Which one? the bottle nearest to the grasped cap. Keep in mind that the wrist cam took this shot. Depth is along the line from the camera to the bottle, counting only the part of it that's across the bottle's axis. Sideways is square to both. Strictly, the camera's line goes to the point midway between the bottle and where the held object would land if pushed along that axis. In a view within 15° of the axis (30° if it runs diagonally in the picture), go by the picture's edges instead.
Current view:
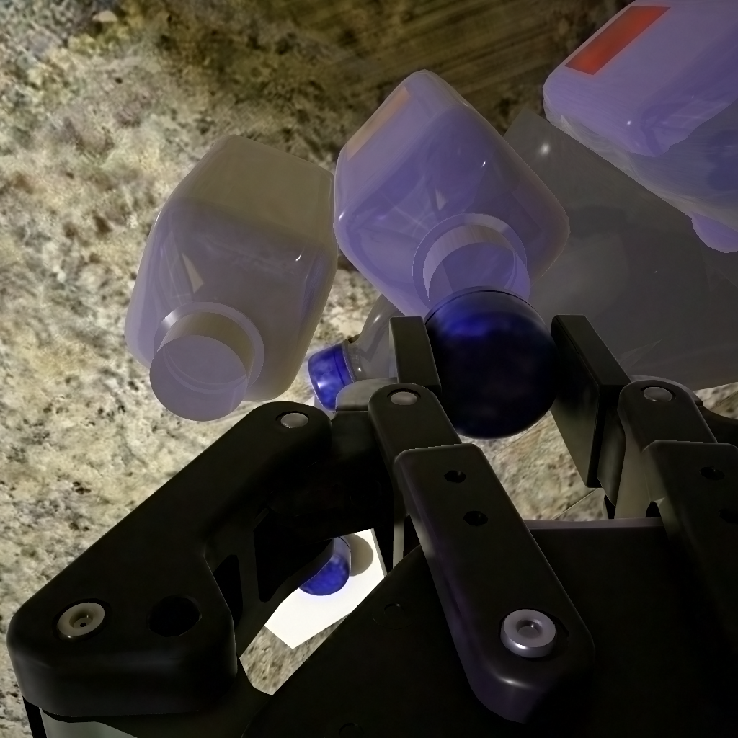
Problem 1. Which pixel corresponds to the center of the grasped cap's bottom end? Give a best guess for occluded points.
[480, 347]
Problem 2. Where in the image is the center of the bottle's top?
[479, 291]
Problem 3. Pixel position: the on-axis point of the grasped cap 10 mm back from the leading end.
[487, 366]
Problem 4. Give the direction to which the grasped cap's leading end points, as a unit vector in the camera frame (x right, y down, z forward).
[-0.02, -0.43, 0.90]
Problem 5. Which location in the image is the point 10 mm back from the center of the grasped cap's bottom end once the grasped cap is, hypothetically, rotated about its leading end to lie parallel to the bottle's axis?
[487, 367]
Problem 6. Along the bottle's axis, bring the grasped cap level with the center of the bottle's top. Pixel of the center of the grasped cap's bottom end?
[466, 311]
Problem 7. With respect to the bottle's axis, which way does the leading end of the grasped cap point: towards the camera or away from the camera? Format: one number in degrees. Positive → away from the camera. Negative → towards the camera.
1
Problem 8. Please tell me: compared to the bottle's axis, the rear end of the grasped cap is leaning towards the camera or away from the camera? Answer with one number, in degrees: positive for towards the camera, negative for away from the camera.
1
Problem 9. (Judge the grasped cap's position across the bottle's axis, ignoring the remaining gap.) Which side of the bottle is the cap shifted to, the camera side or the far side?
The far side, 3.8 mm.
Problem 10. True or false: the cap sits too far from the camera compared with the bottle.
True
